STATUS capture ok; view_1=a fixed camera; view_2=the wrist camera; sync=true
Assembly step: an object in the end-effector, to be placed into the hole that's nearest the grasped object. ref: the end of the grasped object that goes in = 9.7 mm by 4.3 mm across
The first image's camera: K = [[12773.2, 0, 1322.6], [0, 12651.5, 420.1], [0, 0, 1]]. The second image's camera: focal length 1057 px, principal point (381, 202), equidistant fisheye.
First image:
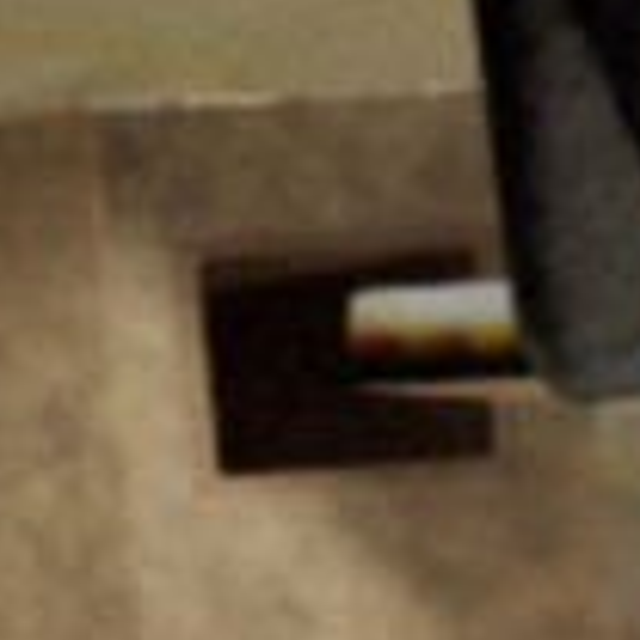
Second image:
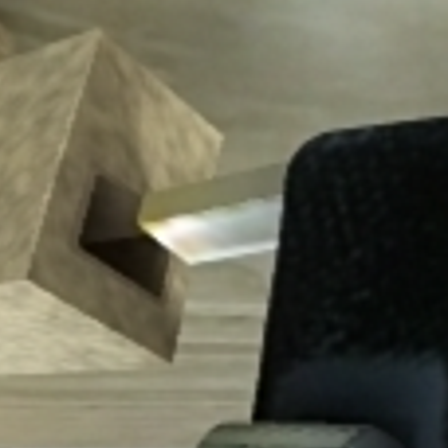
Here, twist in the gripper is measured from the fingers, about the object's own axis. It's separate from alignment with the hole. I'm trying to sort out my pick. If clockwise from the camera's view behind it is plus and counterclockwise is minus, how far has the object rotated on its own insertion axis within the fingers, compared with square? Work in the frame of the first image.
10°

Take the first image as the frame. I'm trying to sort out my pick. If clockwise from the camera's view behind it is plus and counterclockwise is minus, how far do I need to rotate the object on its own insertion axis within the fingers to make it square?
-10°

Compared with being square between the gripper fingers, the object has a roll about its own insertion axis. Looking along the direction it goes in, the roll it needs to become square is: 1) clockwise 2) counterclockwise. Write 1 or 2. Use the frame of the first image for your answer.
2

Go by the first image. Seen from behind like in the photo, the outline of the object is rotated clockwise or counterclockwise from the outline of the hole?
clockwise

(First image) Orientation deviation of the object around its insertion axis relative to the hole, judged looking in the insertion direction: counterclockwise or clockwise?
clockwise
